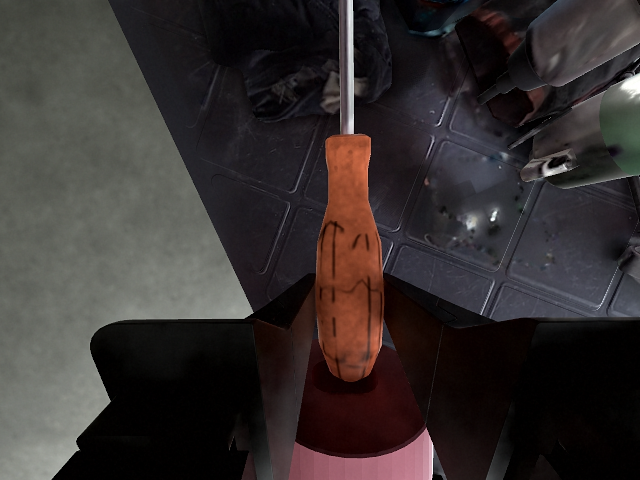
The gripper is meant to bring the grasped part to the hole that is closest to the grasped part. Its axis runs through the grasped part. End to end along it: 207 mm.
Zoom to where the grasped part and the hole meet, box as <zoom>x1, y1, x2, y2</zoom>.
<zoom>180, 110, 550, 480</zoom>
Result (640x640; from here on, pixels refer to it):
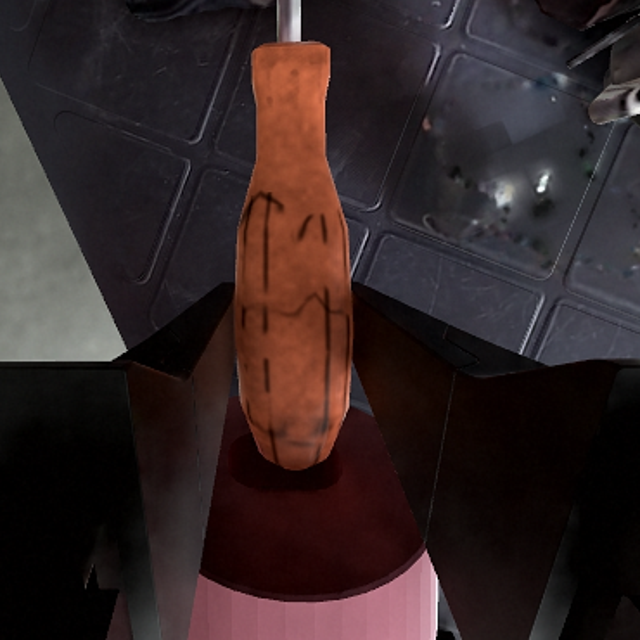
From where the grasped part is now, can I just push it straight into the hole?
Not yet. Tilt the grasped part's rear end 4° farther from the camera, pivoting on its leading end. Move the grasped part 2.8 mm left. Then push it straight in.
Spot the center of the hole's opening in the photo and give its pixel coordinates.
(283, 457)
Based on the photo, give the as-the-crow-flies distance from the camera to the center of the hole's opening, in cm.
12.7 cm
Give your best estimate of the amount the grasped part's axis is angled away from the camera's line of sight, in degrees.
52°
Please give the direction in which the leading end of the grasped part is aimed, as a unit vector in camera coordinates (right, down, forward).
[0.02, 0.99, 0.11]
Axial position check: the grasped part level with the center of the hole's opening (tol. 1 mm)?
yes
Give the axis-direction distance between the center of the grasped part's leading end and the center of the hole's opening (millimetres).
1.0 mm
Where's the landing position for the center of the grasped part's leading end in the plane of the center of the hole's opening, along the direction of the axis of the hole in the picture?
(293, 459)
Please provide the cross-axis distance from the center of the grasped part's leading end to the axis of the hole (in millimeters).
2.8 mm
